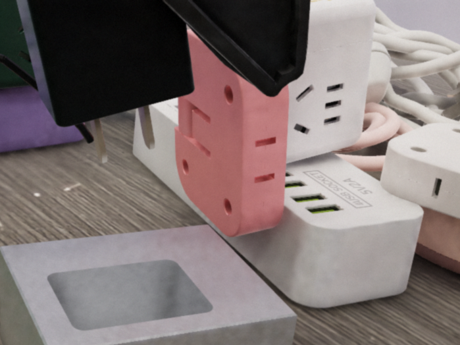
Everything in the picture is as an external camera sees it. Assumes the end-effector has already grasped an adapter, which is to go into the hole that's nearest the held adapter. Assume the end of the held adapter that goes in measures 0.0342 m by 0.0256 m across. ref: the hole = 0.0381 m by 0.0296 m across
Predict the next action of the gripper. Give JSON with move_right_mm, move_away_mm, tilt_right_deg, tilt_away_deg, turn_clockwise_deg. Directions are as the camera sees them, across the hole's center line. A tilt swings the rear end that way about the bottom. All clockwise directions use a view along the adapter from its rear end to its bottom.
{"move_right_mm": 2.8, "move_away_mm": -9.3, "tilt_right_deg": 13, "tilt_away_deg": 4, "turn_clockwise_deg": -4}

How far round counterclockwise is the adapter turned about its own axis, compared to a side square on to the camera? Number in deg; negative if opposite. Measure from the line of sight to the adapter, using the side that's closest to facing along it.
11.7
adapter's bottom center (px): (126, 153)
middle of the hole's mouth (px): (128, 292)
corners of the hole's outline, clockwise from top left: (44, 274), (173, 258), (217, 310), (75, 332)
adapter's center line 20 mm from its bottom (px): (112, 79)
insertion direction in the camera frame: [-0.08, 0.88, 0.46]
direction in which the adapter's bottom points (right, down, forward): [0.15, 0.84, 0.52]
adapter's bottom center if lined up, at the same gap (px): (137, 168)
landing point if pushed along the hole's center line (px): (119, 274)
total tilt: 13.7°
